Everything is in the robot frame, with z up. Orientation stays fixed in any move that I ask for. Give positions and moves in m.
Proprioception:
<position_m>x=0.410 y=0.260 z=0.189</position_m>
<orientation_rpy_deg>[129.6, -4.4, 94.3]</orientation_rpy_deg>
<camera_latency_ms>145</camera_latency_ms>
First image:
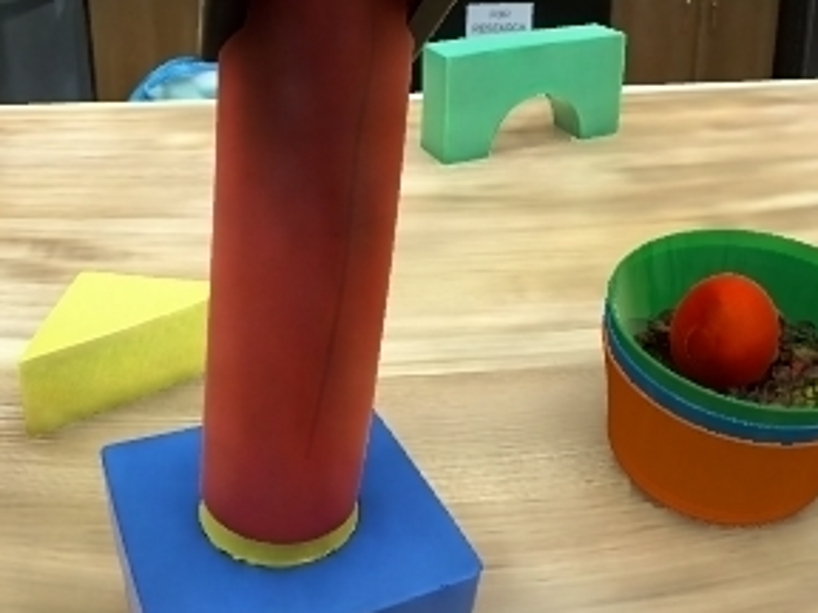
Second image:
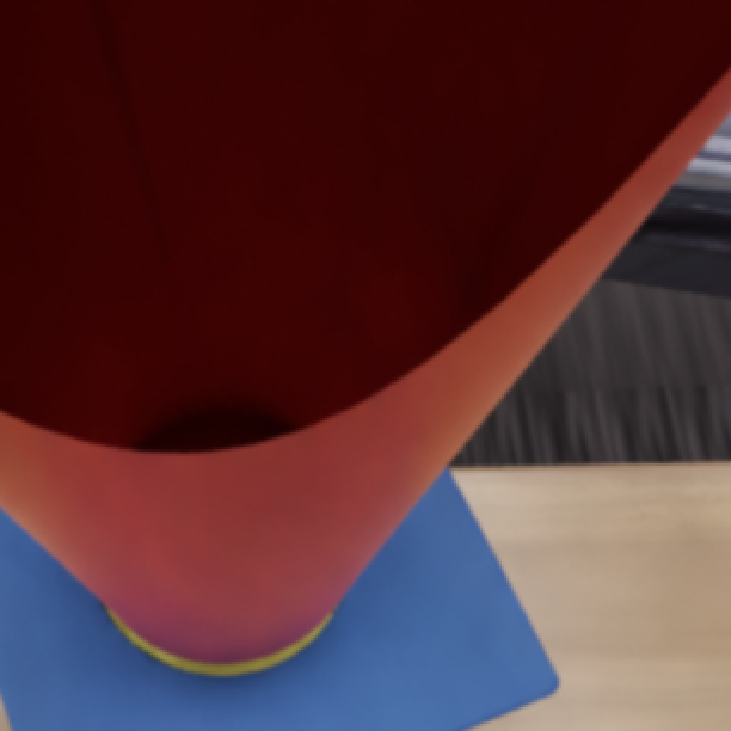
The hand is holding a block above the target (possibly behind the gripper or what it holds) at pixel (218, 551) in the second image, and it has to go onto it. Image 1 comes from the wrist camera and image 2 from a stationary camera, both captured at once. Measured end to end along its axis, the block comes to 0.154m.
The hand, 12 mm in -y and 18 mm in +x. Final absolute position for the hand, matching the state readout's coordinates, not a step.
x=0.428 y=0.248 z=0.189
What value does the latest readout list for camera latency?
145 ms
